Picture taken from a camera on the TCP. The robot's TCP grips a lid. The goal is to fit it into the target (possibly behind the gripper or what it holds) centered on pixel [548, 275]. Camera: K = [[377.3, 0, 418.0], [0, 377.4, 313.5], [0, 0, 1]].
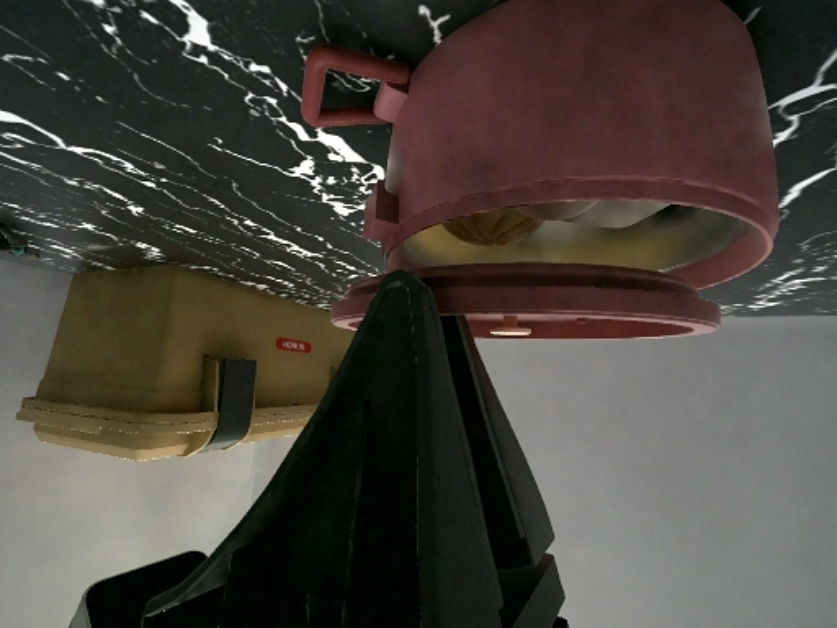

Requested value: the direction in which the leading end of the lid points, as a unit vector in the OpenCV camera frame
[0.03, -0.99, 0.10]
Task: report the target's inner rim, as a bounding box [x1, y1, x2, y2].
[388, 200, 766, 307]
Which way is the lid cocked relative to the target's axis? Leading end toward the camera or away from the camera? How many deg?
4° toward
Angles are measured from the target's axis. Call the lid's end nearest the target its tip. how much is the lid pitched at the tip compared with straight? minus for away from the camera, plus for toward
+4°
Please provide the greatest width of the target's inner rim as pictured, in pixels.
378
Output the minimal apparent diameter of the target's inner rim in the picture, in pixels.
105
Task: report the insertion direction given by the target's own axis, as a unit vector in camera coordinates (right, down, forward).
[0.06, -0.98, 0.17]
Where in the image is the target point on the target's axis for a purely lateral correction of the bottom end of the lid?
[548, 300]
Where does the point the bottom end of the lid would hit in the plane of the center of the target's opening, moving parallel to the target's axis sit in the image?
[504, 274]
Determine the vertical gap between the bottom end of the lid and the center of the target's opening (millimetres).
11.1
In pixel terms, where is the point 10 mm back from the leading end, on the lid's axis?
[504, 322]
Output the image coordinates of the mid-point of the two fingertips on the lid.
[391, 295]
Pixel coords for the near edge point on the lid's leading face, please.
[490, 262]
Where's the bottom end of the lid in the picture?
[504, 299]
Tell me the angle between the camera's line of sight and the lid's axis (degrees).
82
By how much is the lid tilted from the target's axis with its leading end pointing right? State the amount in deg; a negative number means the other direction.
0
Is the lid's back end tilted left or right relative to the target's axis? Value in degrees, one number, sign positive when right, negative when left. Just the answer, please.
0
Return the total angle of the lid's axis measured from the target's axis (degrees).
4
